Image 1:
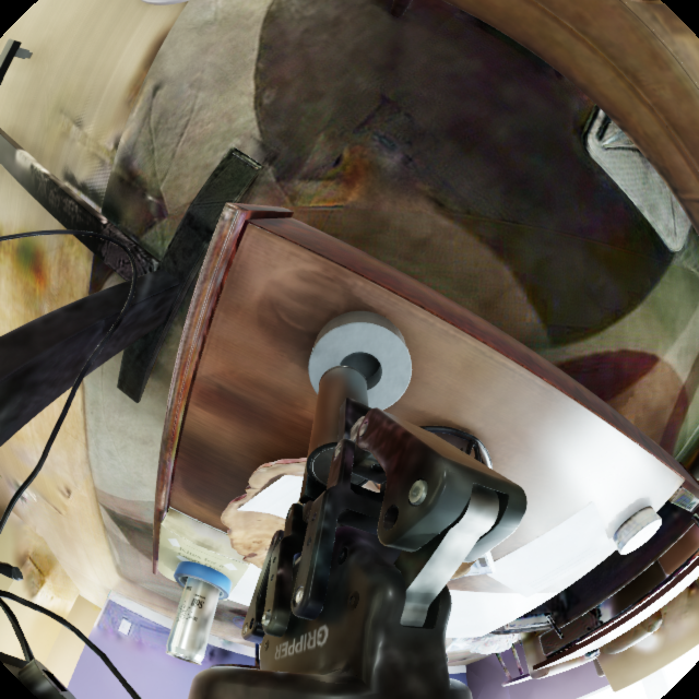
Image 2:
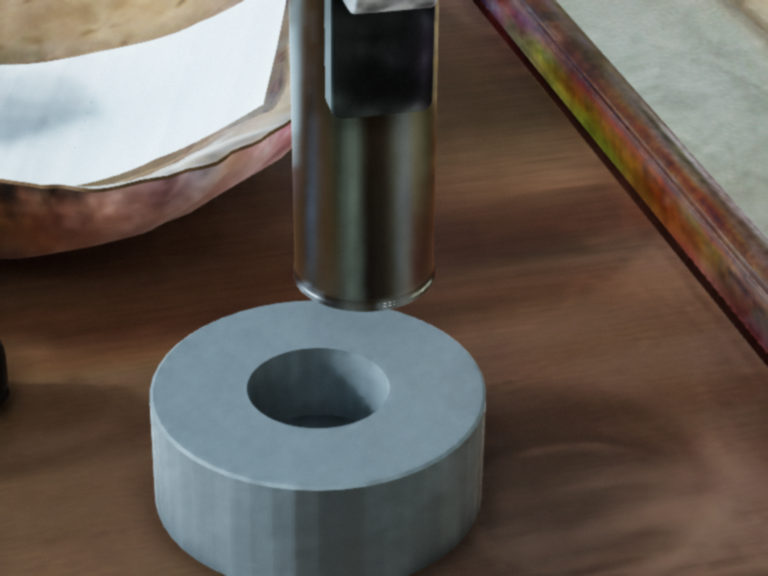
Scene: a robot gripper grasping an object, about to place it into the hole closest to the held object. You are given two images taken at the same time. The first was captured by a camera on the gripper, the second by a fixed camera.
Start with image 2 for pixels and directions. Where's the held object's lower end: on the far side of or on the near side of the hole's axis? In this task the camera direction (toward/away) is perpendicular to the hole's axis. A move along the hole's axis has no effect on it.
far side

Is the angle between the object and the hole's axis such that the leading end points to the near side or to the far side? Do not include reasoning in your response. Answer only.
far side

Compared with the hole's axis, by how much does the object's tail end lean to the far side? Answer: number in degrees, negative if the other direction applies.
-2
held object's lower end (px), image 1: (343, 386)
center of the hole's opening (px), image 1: (360, 372)
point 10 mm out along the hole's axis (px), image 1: (360, 378)
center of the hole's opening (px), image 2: (318, 386)
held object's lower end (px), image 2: (364, 272)
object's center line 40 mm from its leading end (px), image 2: (363, 120)
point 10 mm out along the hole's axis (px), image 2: (318, 351)
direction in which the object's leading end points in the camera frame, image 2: [0.00, 0.83, 0.55]
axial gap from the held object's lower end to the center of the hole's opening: 28 mm
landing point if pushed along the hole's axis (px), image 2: (363, 374)
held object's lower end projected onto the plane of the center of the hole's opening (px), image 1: (344, 368)
